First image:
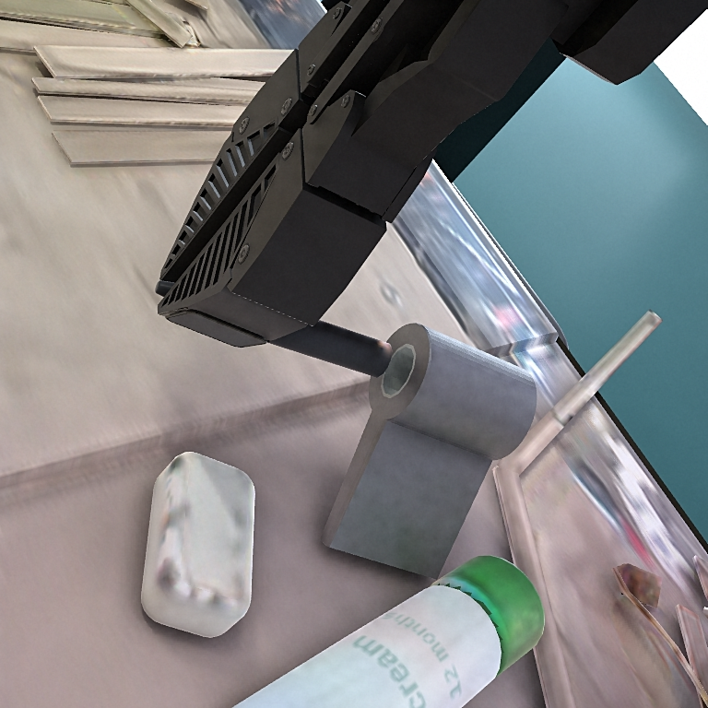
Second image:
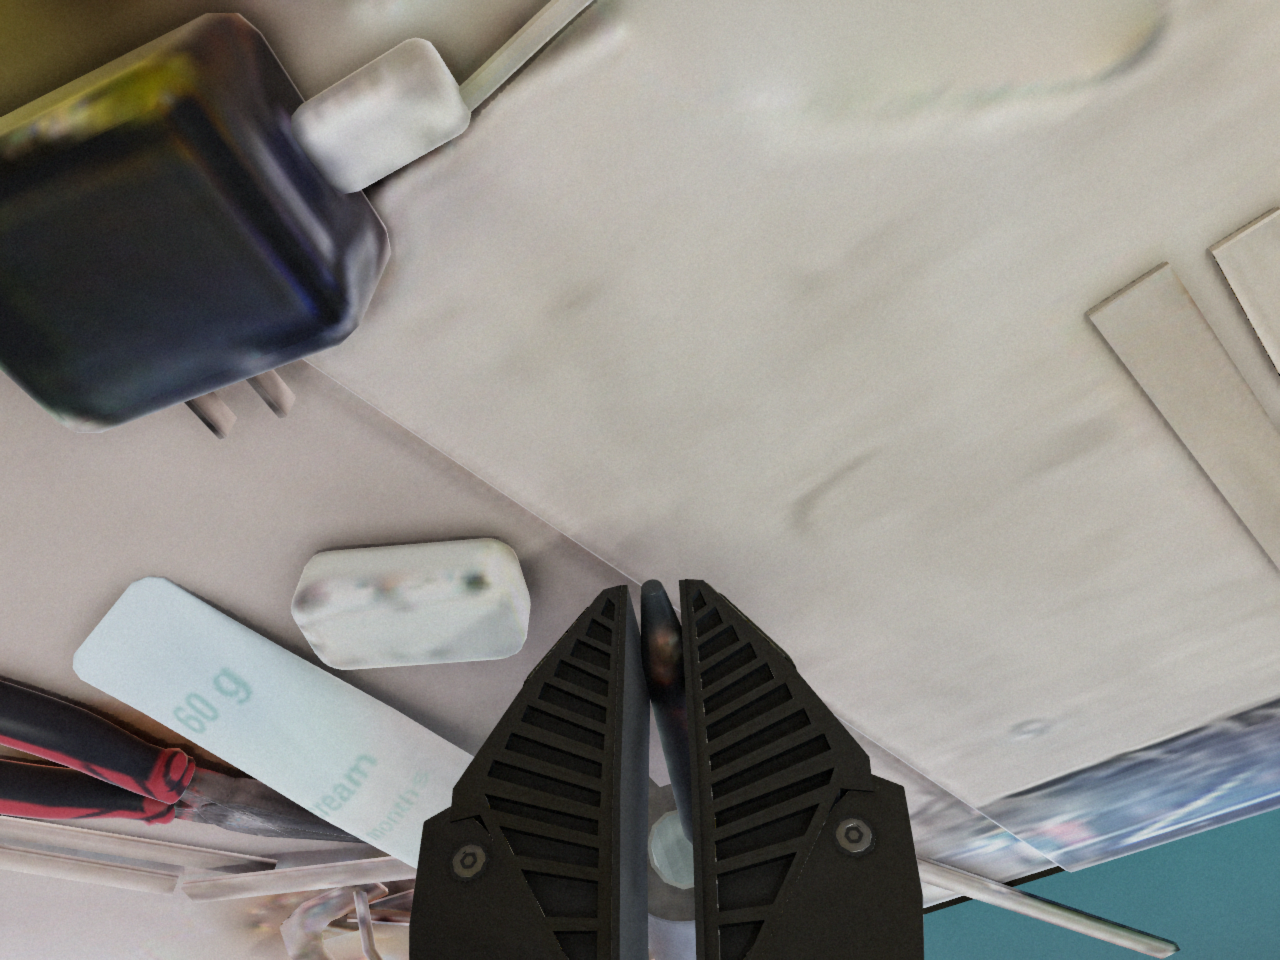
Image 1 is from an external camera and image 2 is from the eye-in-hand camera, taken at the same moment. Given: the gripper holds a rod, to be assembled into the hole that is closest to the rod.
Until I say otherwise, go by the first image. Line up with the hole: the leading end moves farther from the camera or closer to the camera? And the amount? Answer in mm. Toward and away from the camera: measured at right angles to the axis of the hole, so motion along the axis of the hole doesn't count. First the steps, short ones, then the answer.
The first image: leading end at (385, 361), hole at (398, 370)
The second image: leading end at (704, 828), hole at (683, 847)
Let g be the gap along the axis, d the offset away from the first image's camera, and s the offset downward in the first image
s ≈ -1.3 mm
In the first image it looks 4.8 mm out along the axis: 0.86 g + 0.51 d = 4.8
In the second image it looks 5.8 mm across the axis (right is positive): 0.9 d - 0.43 s = 5.8
Solving: g = 2.1 mm, d = 5.8 mm
Answer: closer, 5.8 mm

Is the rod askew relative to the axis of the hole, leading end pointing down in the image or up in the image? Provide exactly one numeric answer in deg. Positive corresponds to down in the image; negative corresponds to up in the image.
-4

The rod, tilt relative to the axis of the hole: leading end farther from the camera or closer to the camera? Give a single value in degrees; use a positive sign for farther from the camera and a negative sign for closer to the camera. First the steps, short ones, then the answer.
If it were straight, the rod would be seen about 60° from end-on
It's seen about 65° from end-on
Its back end leans 65 - 60 = 5° farther from the camera, so its leading end points closer to the camera
Answer: -5

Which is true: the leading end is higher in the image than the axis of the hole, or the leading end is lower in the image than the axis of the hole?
higher
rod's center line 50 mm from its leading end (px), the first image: (241, 313)
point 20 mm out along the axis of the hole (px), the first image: (345, 349)
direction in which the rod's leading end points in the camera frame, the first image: [0.87, 0.28, 0.40]
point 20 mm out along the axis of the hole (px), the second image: (669, 805)
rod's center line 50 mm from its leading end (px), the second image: (673, 685)
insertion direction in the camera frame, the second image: [0.18, 0.73, 0.67]
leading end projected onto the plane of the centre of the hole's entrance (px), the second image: (705, 833)
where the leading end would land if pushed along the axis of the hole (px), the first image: (391, 363)

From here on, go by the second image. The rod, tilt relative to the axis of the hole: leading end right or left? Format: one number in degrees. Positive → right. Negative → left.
-2

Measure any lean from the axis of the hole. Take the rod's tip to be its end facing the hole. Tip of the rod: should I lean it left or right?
Right.

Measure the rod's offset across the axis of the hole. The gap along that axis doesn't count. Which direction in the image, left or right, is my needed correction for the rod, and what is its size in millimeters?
Left, 5.8 mm

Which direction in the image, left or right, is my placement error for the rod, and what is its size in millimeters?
Right, 5.8 mm
